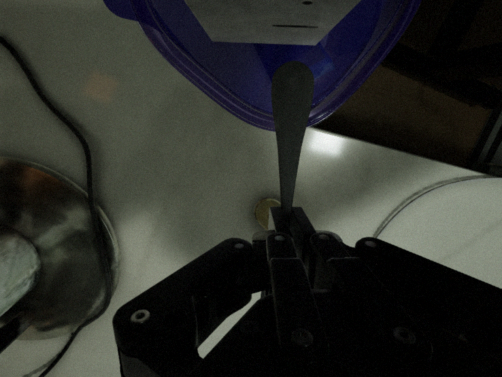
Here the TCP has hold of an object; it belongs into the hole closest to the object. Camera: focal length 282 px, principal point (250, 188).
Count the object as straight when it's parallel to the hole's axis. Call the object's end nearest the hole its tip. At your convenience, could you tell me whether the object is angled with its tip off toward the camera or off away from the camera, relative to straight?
Away
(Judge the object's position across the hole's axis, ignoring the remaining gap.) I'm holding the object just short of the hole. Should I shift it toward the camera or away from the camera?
I should shift it away from the camera.
